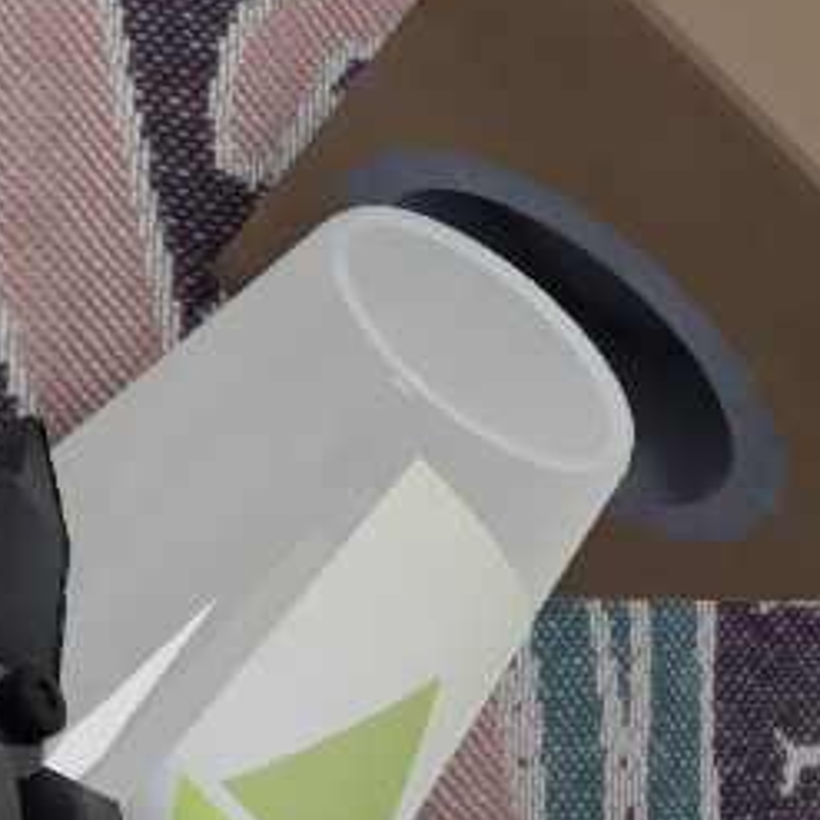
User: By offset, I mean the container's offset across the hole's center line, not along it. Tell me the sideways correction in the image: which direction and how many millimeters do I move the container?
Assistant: Right, 9.0 mm

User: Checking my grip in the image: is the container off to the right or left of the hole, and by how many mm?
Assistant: Left, 9.0 mm

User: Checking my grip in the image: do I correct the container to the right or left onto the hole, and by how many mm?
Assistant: Right, 9.0 mm

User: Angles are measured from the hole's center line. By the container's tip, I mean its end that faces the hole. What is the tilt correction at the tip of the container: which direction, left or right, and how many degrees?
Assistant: Right, 3°

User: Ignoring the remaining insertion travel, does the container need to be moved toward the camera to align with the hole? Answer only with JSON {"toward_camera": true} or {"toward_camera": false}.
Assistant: {"toward_camera": true}
